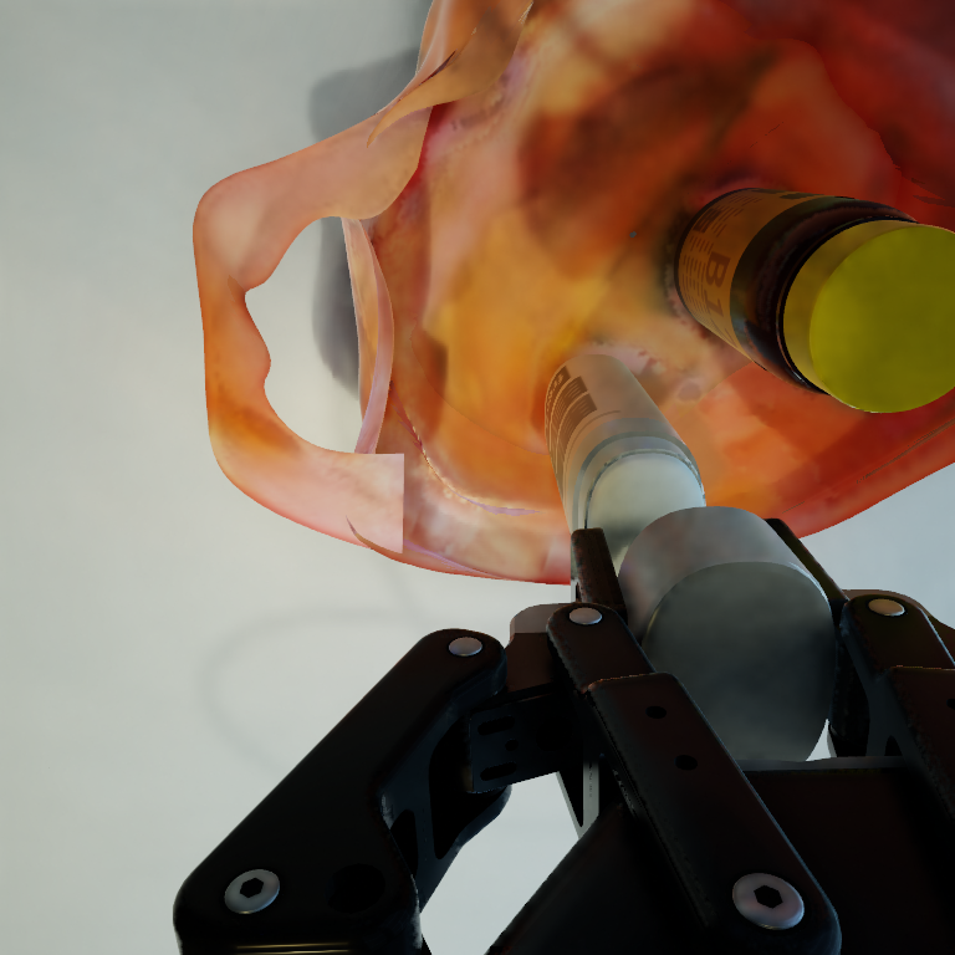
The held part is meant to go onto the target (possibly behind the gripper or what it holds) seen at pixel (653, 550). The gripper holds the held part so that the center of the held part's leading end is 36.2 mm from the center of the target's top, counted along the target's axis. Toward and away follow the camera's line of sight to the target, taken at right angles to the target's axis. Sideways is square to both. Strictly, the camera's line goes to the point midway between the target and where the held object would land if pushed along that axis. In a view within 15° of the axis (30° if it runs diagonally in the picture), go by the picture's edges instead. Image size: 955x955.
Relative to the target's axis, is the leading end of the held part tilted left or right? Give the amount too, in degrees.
0.0 degrees

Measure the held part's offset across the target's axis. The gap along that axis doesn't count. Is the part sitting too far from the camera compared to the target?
No

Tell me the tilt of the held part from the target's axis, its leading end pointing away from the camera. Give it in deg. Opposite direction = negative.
0.9

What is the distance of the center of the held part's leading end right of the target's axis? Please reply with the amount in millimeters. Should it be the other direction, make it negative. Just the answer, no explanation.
2.3

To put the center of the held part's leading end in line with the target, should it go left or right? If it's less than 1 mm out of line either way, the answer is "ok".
Left
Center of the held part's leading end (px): [700, 619]
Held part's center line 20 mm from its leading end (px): [734, 683]
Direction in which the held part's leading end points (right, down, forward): [0.00, -0.34, 0.94]
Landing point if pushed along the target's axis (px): [657, 534]
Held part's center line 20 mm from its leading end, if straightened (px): [734, 685]
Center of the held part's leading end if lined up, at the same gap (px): [695, 637]
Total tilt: 0.9 degrees
